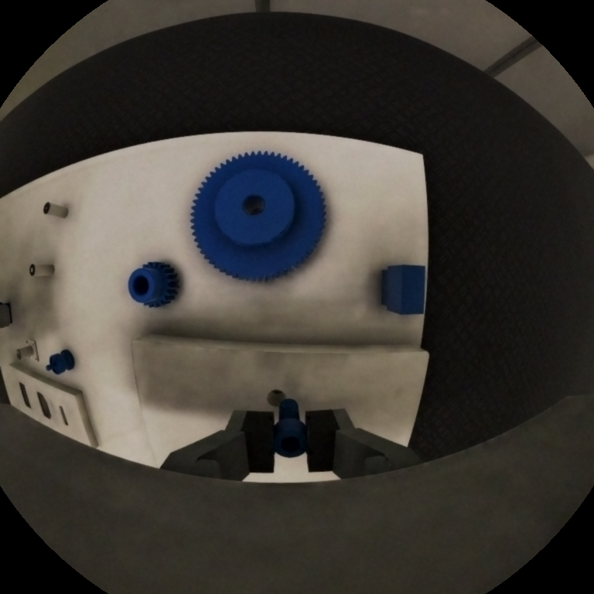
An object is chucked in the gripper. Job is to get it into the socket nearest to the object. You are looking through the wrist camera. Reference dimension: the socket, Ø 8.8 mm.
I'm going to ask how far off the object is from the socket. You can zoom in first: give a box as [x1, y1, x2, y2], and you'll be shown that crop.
[240, 370, 340, 470]
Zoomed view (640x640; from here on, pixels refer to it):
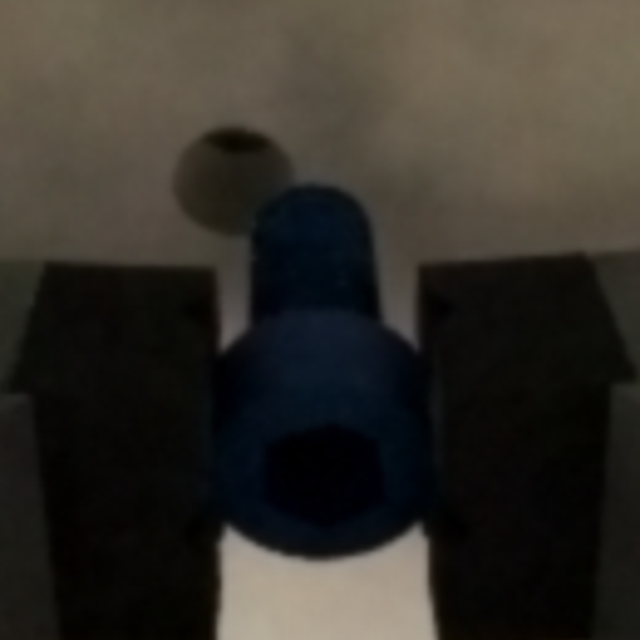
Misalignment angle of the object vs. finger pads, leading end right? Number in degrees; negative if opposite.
-1
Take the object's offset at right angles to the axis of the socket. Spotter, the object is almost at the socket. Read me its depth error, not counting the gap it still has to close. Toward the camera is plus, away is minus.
+0.7 mm
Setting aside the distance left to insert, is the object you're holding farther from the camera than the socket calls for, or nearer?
Nearer
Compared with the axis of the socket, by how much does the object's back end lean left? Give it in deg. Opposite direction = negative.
0
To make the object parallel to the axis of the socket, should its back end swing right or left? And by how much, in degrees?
0 degrees
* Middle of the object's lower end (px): (311,232)
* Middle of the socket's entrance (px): (234,183)
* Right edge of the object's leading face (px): (372,232)
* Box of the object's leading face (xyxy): [250, 179, 372, 282]
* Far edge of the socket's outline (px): (234,234)
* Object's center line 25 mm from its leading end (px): (321,447)
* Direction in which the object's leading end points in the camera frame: [-0.05, -0.06, 1.00]
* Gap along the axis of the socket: 8.2 mm
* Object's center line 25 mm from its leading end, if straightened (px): (320,454)
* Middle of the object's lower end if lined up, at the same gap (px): (231,239)
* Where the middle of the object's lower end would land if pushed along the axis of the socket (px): (309,177)
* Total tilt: 1 degree
